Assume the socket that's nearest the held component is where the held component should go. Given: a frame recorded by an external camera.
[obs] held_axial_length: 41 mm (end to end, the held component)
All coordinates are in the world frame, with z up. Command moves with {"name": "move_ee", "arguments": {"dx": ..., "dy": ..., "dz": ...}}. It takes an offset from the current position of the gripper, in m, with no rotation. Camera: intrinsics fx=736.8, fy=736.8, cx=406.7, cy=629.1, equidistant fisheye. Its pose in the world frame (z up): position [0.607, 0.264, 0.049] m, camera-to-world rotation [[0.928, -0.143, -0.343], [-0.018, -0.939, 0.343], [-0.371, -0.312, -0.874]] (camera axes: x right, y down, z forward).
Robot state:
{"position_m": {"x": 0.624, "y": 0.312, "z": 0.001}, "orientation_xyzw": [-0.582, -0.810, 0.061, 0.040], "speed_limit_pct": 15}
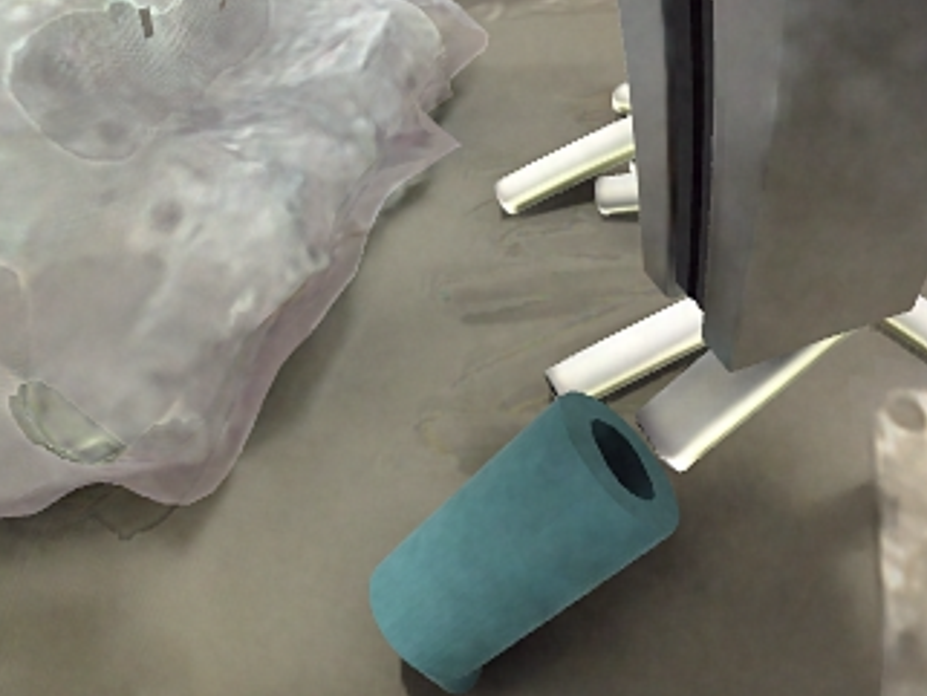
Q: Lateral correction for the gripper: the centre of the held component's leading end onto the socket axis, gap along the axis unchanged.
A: {"name": "move_ee", "arguments": {"dx": -0.001, "dy": 0.000, "dz": 0.001}}
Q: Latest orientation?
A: [-0.582, -0.810, 0.061, 0.040]
